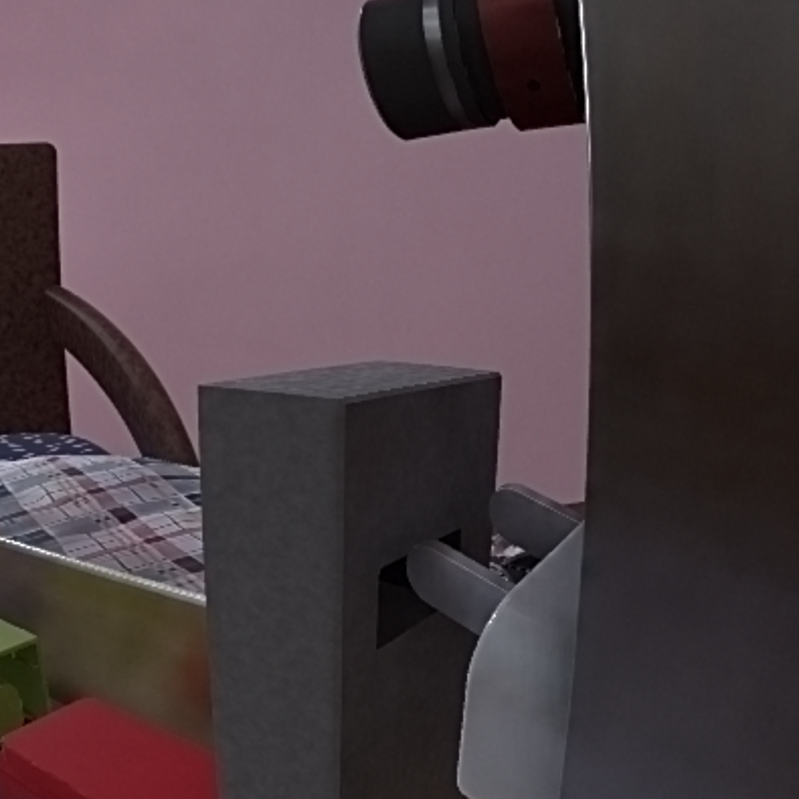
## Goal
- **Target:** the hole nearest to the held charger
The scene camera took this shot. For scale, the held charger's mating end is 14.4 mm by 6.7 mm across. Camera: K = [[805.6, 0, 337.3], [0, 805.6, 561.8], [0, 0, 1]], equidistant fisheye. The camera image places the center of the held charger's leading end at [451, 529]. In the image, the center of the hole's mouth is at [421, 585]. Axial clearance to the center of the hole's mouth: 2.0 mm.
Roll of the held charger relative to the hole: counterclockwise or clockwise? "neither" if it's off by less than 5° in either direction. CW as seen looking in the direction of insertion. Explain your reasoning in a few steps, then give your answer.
Across its leading end, its midline runs from [450, 552] to [453, 505]
Matched to the hole, that would run from [445, 555] to [458, 503]
So it's rolled about 16° counterclockwise
Answer: Counterclockwise
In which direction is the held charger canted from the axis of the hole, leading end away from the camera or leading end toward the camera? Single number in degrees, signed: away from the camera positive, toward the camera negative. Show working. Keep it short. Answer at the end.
If it were straight, the held charger would be seen about 64° from end-on
It's seen about 63° from end-on
Its tail end leans 64 - 63 = 1° toward the camera, so its leading end points away from the camera
Answer: 1
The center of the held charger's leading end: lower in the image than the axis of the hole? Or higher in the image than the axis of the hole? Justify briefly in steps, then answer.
Leading end at [451, 529], hole at [421, 585]
Gap along the axis ≈ 2.0 mm
Pushed straight in, it lands at [433, 525]
Its miss has a component of 60.8 px up in the image
Scale that way ≈ 10.46 px/mm
Offset = 60.8 / 10.46 = 5.8 mm
Answer: Higher
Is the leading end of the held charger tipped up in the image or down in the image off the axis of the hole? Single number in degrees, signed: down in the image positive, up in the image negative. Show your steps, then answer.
Leading end at [451, 529]
10 mm back along its center line: [541, 573]
If it were straight, that would be at [550, 550]
The difference has a component of 24.0 px down in the image
At about 11.27 px/mm, that's 24.0 / 11.27 = 2.1 mm
Its tail end leans asin(2.1 / 10) = 12° that way, so its leading end points up in the image
Answer: -12
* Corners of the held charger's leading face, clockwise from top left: [405, 539], [495, 475], [491, 520], [403, 588]
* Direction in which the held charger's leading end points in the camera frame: [-0.73, -0.41, 0.55]
